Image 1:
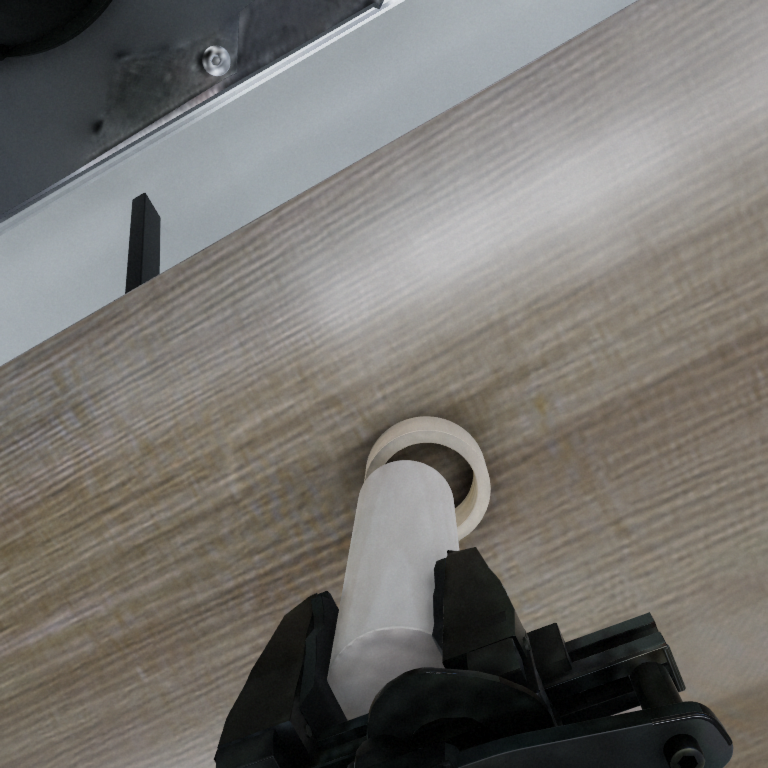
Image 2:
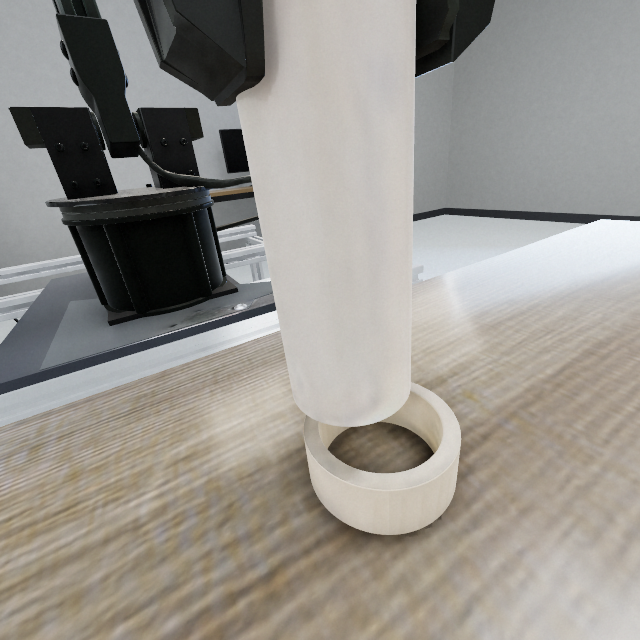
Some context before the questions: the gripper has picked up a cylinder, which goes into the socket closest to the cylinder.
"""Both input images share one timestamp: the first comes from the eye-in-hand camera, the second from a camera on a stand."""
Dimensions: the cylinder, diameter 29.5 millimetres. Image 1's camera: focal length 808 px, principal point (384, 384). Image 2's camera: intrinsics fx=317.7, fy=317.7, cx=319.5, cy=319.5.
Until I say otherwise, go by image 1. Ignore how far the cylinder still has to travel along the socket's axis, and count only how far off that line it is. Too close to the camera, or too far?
Too close.

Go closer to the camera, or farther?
Farther.

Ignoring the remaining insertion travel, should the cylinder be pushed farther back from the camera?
Yes.

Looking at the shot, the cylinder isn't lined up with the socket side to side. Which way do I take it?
Right

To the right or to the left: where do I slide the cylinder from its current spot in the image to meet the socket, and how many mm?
To the right, 6.8 mm

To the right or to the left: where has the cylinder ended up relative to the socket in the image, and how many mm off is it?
To the left, 6.8 mm
